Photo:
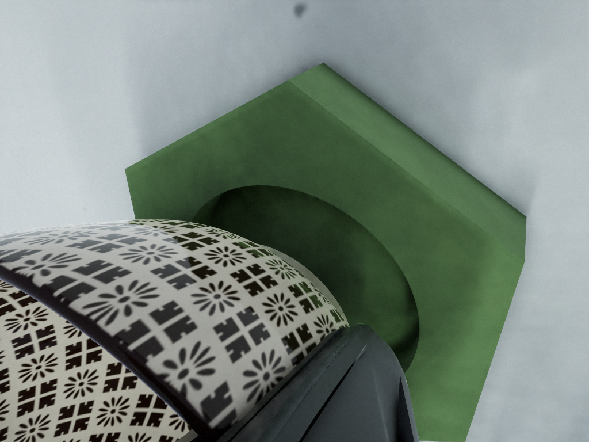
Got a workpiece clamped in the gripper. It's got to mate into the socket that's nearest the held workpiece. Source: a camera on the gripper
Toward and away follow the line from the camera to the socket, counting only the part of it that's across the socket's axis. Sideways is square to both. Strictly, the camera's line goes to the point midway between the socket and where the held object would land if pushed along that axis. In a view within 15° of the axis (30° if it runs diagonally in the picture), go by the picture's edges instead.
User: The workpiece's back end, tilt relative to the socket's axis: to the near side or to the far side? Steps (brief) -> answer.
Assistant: Leading end at [273, 318]
30 mm back along its center line: [209, 391]
If it were straight, that would be at [217, 394]
The difference has a component of 3.1 px to the far side
At about 2.06 px/mm, that's 3.1 / 2.06 = 1.5 mm
Its back end leans asin(1.5 / 30) = 3° that way, so its leading end points to the near side
So: far side

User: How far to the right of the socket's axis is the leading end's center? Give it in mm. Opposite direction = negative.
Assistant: -1.2

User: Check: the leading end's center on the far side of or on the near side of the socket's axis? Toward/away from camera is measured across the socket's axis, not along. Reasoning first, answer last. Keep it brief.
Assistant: Leading end at [273, 318], socket at [288, 303]
Gap along the axis ≈ 4.1 mm
Pushed straight in, it lands at [279, 309]
Its miss has a component of 10.6 px to the far side
Scale that way ≈ 2.2 px/mm
Offset = 10.6 / 2.2 = 4.8 mm
So: far side

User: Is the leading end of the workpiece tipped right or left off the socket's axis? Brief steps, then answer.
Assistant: Leading end at [273, 318]
30 mm back along its center line: [209, 391]
If it were straight, that would be at [217, 394]
The difference has a component of 8.7 px left
At about 4.0 px/mm, that's 8.7 / 4.0 = 2.2 mm
Its back end leans asin(2.2 / 30) = 4° that way, so its leading end points right
So: right
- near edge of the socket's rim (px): [351, 217]
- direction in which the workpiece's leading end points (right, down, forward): [0.50, -0.45, 0.74]
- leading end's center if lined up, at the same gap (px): [282, 311]
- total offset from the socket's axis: 5.0 mm
